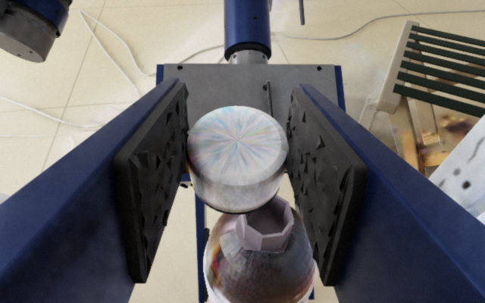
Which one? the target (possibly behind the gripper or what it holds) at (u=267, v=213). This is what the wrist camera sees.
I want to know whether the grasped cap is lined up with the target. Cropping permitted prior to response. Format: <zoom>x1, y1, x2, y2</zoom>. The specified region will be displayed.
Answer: <zoom>100, 63, 340, 303</zoom>
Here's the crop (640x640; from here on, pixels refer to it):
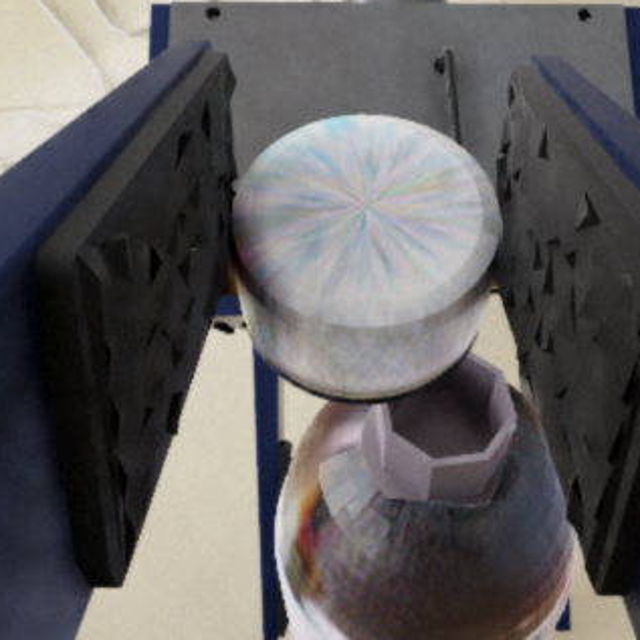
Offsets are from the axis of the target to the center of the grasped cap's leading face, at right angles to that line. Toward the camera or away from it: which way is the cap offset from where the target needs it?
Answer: Toward
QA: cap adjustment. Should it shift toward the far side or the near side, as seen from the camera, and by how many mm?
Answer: Far side, 12 mm
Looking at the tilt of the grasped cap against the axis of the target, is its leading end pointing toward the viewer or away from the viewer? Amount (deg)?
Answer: away, 6°
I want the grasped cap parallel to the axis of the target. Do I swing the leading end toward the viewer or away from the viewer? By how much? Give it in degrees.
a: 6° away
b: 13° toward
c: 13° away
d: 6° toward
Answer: d
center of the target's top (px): [446, 401]
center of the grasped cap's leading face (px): [363, 291]
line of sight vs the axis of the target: 31°
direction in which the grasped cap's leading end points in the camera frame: [-0.03, 0.59, 0.81]
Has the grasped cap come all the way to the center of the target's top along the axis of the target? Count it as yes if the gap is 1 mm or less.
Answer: no
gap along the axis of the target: 46 mm
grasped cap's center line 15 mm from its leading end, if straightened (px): [365, 212]
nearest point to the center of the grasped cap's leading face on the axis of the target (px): [476, 234]
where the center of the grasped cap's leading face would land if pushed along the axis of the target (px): [360, 453]
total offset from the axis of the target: 19 mm
